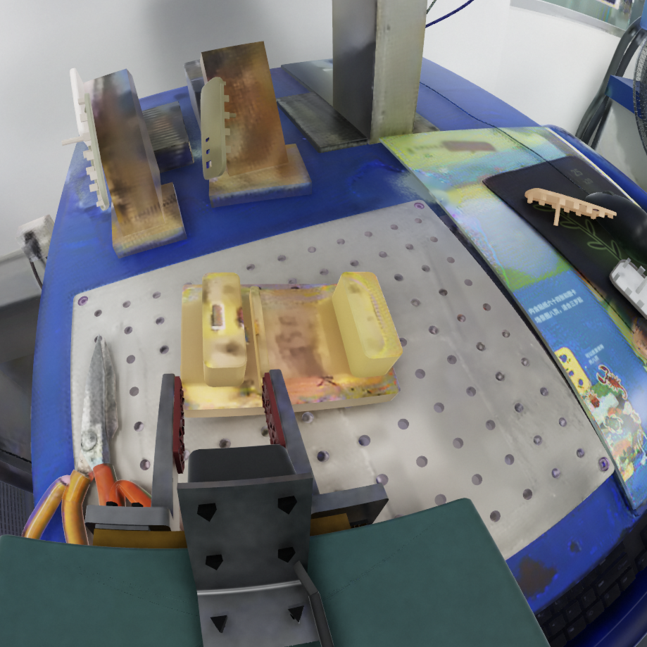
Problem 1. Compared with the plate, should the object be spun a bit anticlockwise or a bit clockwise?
anticlockwise
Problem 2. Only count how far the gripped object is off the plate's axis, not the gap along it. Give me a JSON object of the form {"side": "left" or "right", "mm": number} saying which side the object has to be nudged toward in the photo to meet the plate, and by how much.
{"side": "right", "mm": 17.5}
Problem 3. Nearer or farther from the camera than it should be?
farther
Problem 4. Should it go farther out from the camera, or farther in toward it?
Farther in toward the camera, 18.1 mm.
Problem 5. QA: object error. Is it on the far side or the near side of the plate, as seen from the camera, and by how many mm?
Far side, 18.1 mm
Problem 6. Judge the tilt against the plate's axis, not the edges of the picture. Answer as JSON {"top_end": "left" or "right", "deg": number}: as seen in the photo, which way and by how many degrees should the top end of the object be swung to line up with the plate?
{"top_end": "left", "deg": 13}
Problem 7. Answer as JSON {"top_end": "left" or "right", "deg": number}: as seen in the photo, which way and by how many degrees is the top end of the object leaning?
{"top_end": "right", "deg": 13}
